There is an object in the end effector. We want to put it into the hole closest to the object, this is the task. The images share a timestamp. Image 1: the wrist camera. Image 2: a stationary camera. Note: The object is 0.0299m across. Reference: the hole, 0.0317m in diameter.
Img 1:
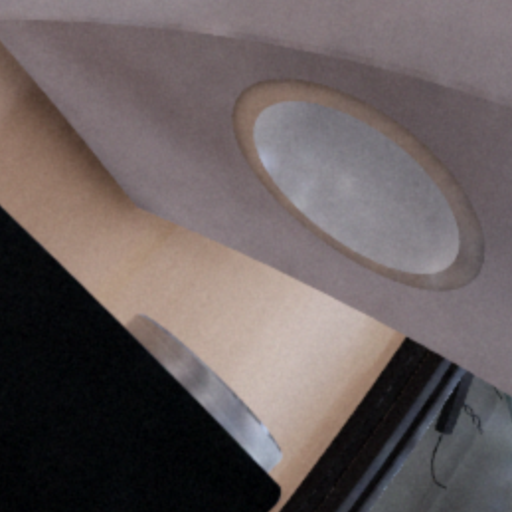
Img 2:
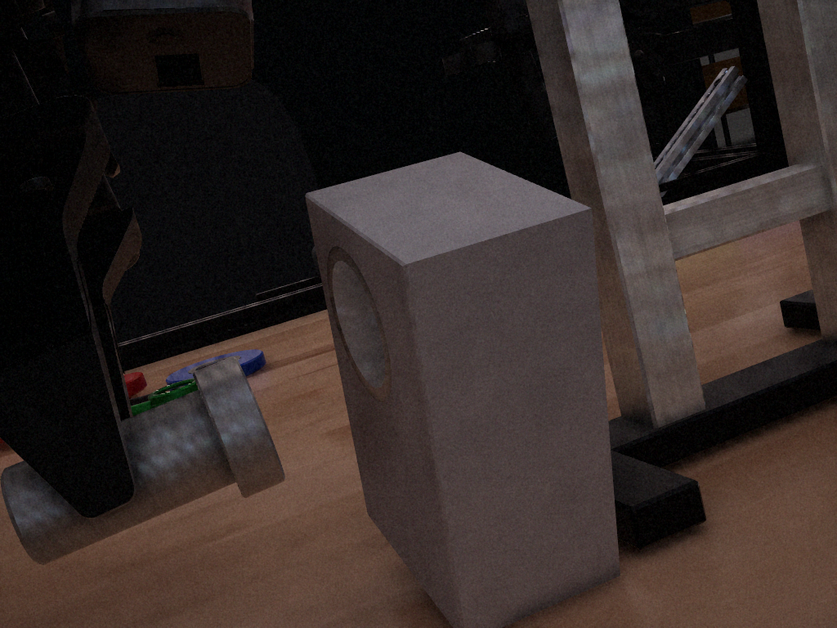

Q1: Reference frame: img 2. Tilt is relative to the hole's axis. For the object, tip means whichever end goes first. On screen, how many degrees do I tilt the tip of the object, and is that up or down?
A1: 4°, down
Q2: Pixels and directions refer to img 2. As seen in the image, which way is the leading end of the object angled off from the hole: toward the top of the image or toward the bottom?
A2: top
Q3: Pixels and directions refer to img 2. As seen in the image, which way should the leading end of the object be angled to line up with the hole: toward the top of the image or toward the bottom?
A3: bottom
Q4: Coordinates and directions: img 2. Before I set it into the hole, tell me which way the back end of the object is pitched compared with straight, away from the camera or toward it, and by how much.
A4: Away from the camera by 6°
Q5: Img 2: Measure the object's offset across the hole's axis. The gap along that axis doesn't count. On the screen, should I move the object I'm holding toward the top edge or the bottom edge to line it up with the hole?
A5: top
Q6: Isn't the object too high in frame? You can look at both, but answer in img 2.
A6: No
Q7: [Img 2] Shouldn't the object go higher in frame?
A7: Yes
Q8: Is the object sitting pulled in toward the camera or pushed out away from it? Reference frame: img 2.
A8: Pulled in toward the camera, 8.3 mm.
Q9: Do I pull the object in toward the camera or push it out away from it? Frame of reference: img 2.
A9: Push it out away from the camera, 8.3 mm.
